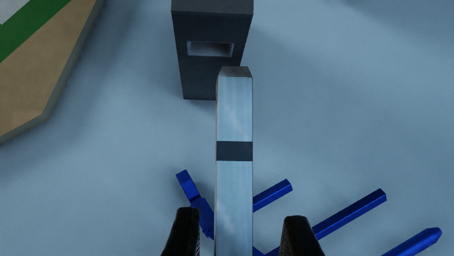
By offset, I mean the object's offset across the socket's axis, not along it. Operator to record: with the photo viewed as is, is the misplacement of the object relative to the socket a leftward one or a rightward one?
Rightward

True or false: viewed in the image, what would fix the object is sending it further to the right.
False

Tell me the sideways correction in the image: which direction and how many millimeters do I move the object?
Left, 8 mm

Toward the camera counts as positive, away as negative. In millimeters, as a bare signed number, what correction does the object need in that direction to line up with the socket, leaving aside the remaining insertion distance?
8
